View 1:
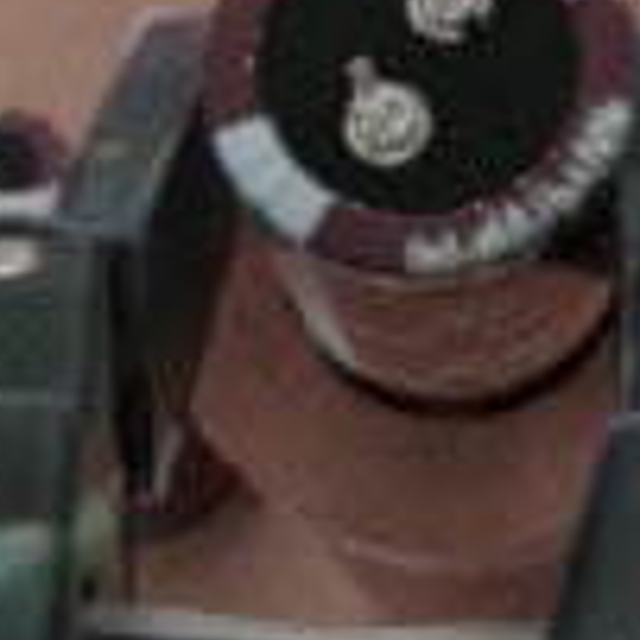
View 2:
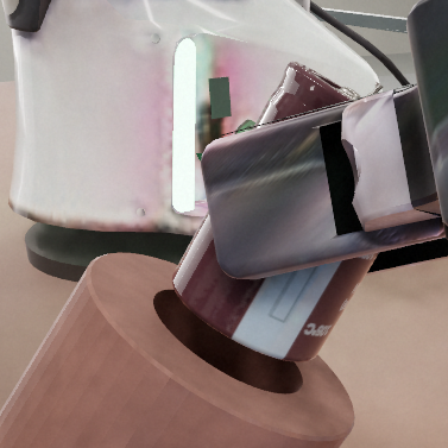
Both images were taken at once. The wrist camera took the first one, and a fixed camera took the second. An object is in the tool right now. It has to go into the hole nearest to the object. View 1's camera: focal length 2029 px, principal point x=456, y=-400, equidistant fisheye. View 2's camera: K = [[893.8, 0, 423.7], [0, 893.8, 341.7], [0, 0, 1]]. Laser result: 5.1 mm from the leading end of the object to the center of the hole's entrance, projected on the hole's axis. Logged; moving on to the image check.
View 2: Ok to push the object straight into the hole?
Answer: No. Tilt the object's back end 3° right, pivoting on its leading end. Then push it straight in.
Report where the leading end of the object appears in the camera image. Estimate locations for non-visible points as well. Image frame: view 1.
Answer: x=452, y=235
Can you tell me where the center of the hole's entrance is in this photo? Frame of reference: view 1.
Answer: x=454, y=248
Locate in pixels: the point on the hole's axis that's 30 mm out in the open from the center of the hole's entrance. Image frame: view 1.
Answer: x=439, y=170
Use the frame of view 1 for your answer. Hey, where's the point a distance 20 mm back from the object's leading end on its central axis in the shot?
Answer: x=439, y=169
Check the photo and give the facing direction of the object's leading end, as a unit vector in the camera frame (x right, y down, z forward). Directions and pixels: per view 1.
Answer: [0.05, 0.55, 0.83]
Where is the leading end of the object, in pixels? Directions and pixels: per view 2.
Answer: x=244, y=318
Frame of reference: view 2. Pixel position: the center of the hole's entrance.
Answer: x=230, y=340
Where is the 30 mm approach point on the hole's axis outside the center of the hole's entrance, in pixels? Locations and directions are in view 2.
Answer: x=317, y=209
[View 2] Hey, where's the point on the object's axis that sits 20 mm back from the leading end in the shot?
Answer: x=296, y=227
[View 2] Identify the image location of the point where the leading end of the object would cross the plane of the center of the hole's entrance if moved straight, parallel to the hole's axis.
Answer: x=230, y=339
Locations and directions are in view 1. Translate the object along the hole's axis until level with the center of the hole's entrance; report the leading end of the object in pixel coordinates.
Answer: x=454, y=247
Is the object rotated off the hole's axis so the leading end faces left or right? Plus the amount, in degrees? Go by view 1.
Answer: right, 1°
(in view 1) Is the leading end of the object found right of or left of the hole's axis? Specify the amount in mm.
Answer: 0.0 mm
